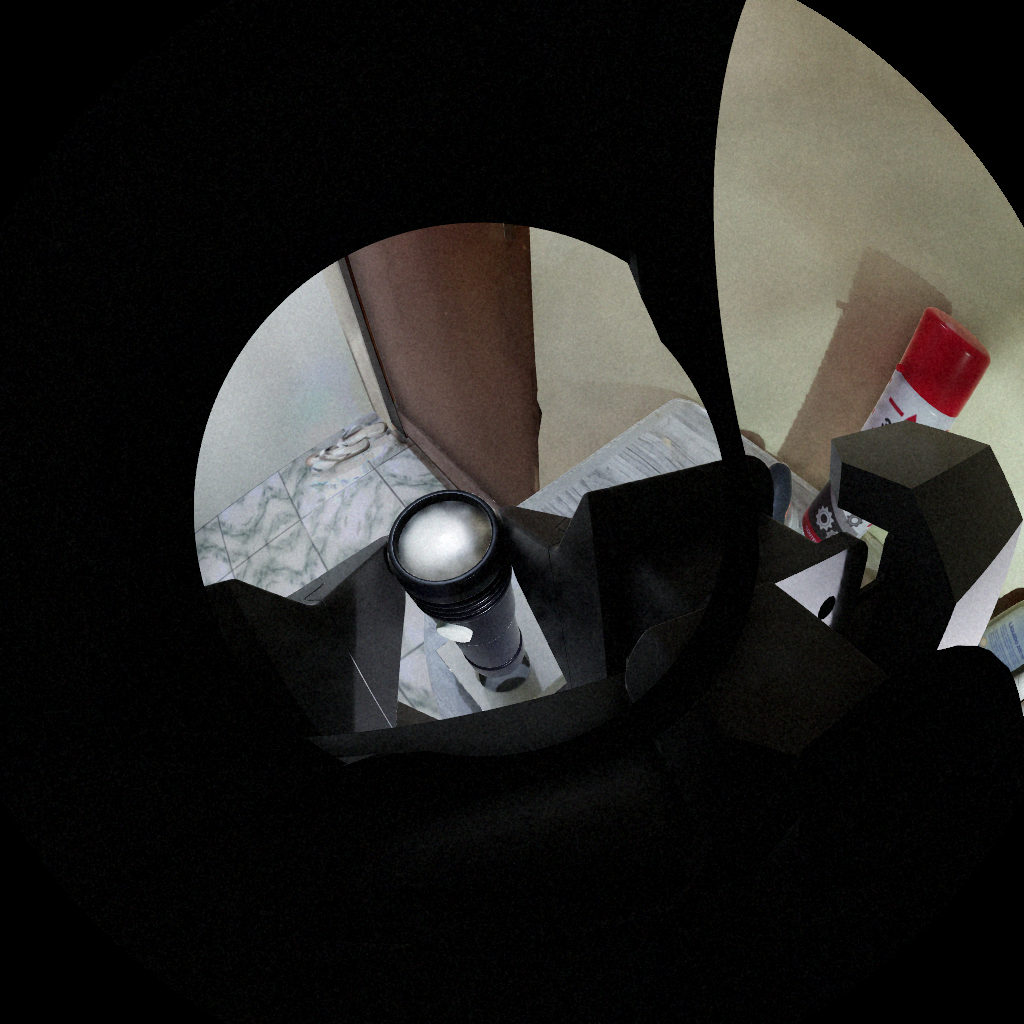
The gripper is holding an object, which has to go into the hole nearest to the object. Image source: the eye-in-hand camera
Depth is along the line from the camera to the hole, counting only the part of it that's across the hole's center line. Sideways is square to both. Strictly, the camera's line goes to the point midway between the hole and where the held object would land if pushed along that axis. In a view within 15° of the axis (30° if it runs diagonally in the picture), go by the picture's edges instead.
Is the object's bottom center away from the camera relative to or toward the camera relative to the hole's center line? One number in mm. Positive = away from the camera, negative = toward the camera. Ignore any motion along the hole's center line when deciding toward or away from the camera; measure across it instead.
2.4
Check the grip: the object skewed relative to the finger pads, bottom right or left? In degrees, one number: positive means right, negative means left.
1
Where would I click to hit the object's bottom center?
(495, 650)
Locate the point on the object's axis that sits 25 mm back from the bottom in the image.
(488, 634)
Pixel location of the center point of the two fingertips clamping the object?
(444, 540)
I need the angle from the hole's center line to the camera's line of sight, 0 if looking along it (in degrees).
15°
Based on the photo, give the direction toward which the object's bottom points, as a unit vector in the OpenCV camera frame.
[0.09, 0.58, 0.81]
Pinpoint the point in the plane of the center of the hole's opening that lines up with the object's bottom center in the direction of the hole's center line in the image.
(500, 660)
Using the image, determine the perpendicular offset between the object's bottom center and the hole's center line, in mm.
2.4 mm
